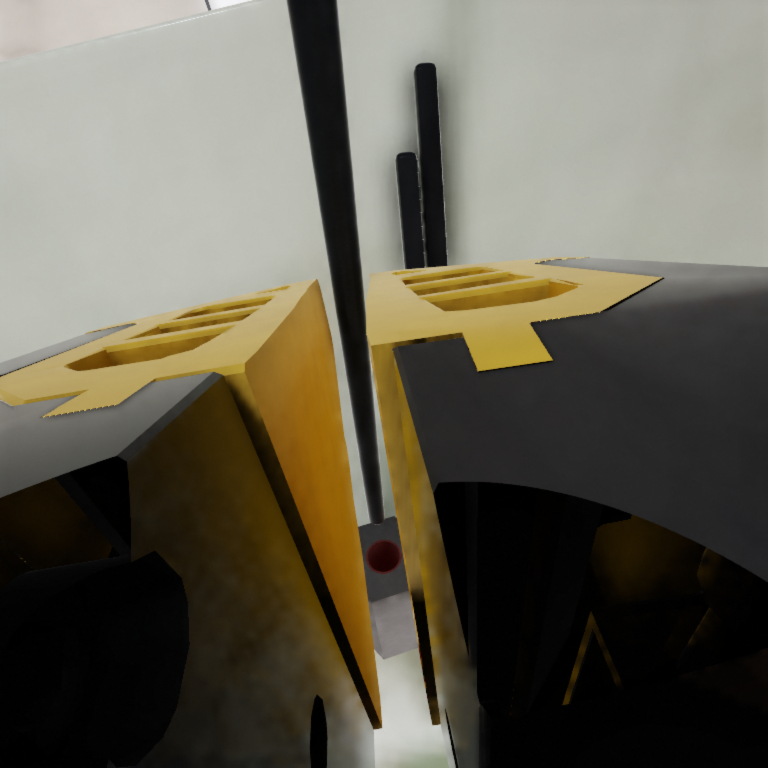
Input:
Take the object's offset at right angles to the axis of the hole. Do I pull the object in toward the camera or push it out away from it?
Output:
Pull it in toward the camera, 5.1 mm.
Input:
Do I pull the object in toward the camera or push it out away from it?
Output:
Pull it in toward the camera, 5.1 mm.
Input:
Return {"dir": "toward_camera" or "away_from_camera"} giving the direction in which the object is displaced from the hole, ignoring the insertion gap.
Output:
{"dir": "away_from_camera"}
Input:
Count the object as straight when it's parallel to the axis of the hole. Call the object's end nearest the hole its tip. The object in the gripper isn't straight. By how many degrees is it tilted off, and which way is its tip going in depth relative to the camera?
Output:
5°, tip toward the camera
